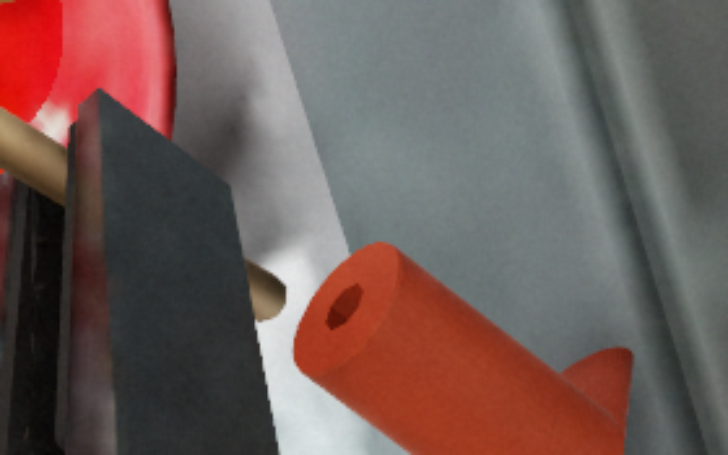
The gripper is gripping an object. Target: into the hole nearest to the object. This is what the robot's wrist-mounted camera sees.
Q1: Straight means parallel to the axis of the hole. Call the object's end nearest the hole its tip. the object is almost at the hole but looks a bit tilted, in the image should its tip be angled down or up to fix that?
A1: its tip should be angled down.
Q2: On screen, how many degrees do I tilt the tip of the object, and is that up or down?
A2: 4.3°, down
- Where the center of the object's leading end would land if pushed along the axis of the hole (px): (330, 345)
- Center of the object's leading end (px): (274, 303)
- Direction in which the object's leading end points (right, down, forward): [0.74, 0.50, 0.46]
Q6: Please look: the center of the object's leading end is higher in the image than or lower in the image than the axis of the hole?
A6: Lower
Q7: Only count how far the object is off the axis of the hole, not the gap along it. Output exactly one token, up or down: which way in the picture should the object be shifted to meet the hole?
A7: up
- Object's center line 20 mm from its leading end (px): (170, 240)
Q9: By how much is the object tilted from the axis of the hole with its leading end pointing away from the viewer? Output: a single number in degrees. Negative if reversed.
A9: 17.4
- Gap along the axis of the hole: 10.2 mm
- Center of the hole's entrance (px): (344, 306)
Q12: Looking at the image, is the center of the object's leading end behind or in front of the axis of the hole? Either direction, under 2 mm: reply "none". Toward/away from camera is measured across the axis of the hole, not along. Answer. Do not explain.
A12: In front
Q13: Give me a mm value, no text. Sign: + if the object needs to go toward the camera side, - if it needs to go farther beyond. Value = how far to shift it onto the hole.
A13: -3.9
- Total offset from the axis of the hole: 6.7 mm
